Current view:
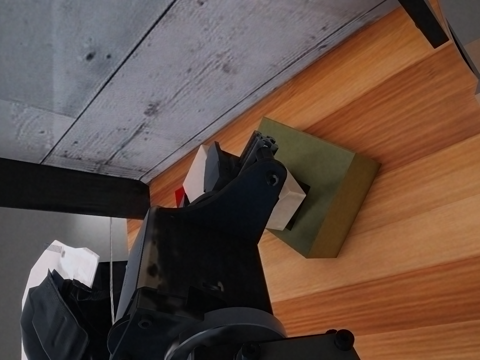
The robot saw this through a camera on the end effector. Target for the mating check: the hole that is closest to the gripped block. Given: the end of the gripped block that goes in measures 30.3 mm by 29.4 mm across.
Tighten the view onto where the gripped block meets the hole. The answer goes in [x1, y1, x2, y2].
[150, 100, 380, 330]
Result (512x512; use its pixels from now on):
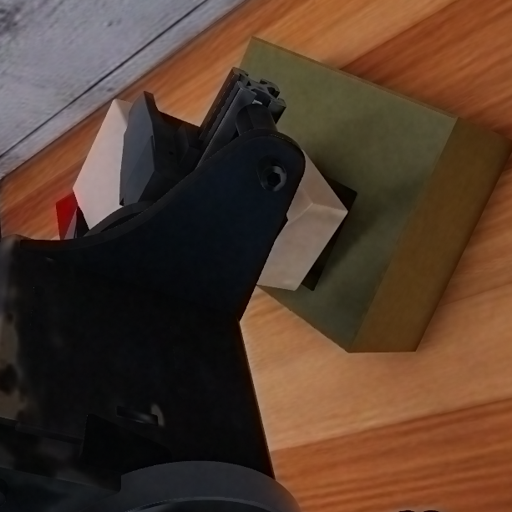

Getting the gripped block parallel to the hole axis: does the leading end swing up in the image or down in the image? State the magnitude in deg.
Up, 1°

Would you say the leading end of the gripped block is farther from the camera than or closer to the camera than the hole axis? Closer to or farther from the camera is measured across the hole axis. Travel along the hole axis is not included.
Closer

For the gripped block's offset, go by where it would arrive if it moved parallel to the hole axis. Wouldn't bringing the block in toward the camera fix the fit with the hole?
No

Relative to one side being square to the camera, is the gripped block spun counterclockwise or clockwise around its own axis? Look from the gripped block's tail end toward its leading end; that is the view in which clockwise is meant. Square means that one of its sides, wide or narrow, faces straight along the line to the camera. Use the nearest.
Clockwise

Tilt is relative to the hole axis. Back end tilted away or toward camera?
away

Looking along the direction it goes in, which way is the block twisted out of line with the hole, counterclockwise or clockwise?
It's twisted 16° clockwise out of line.

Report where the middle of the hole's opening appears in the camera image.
[296, 220]

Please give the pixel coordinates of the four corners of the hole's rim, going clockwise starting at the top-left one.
[281, 152], [357, 192], [312, 293], [242, 245]

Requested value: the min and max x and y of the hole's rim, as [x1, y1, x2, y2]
[242, 152, 357, 293]

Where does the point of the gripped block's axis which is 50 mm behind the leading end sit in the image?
[148, 189]

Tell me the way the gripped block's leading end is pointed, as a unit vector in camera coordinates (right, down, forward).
[0.85, 0.18, 0.50]

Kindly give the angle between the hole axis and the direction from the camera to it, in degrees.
38°

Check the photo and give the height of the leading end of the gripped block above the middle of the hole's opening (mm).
6.1 mm

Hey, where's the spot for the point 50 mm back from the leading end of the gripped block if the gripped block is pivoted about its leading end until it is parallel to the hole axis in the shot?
[175, 197]

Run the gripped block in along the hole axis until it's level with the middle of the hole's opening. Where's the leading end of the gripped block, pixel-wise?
[312, 222]
